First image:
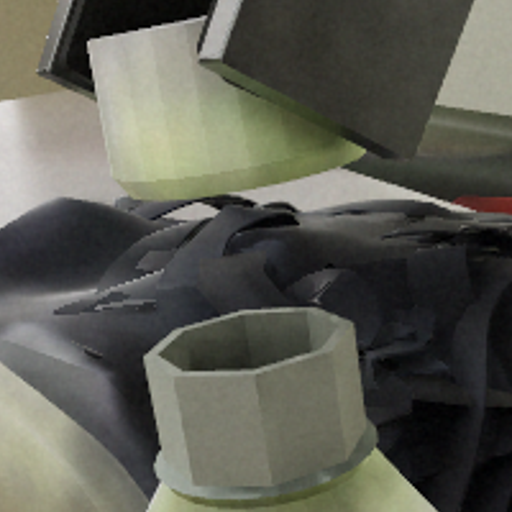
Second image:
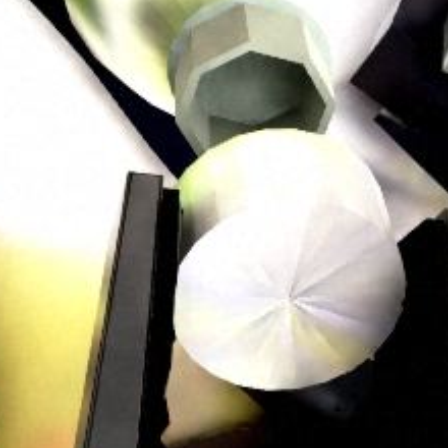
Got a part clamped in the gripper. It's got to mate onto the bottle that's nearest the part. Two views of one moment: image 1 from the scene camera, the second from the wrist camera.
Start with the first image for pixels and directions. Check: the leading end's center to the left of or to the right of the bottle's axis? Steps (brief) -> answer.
Leading end at (247, 171), bottle at (248, 339)
Gap along the axis ≈ 17.8 mm
Pushed straight on, it lands at (269, 325)
Its miss has a component of 23.4 px to the right
Scale that way ≈ 8.89 px/mm
Offset = 23.4 / 8.89 = 2.6 mm
Answer: Right
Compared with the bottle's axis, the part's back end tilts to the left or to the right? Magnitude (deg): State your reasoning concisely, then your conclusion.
Leading end at (247, 171)
10 mm back along its center line: (230, 77)
If it were straight, that would be at (233, 77)
The difference has a component of 3.0 px to the left
At about 9.48 px/mm, that's 3.0 / 9.48 = 0.3 mm
Its back end leans asin(0.3 / 10) = 2° that way, so its leading end points to the right
Answer: Left, 2°
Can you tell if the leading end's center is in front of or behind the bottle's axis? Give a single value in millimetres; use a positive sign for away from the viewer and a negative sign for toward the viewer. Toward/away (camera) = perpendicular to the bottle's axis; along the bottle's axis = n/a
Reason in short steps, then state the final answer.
The first image: leading end at (247, 171), bottle at (248, 339)
The second image: leading end at (271, 213), bottle at (255, 113)
Let g be the gap along the axis, d the offset away from the first image's camera, and s the offset to the right in the first image
s ≈ 2.6 mm
In the first image it looks 18.0 mm out along the axis: 0.95 g + 0.31 d = 18.0
In the second image it looks 0.5 mm across the axis (right is positive): 0.67 d - 0.74 s = 0.5
Solving: g = 17.8 mm, d = 3.6 mm
Answer: 3.6
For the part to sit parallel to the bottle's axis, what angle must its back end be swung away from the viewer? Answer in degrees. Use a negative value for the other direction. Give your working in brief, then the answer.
If it were straight, the part would be seen about 80° from end-on
It's seen about 82° from end-on
Its back end leans 82 - 80 = 2° away from the viewer, so its leading end points toward the viewer
Answer: -2
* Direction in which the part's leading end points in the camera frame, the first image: [0.18, 0.93, 0.32]
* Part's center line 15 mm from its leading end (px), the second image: (287, 291)
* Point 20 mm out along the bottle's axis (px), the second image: (265, 196)
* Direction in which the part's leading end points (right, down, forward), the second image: [-0.09, -0.39, 0.92]
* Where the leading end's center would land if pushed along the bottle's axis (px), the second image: (262, 138)
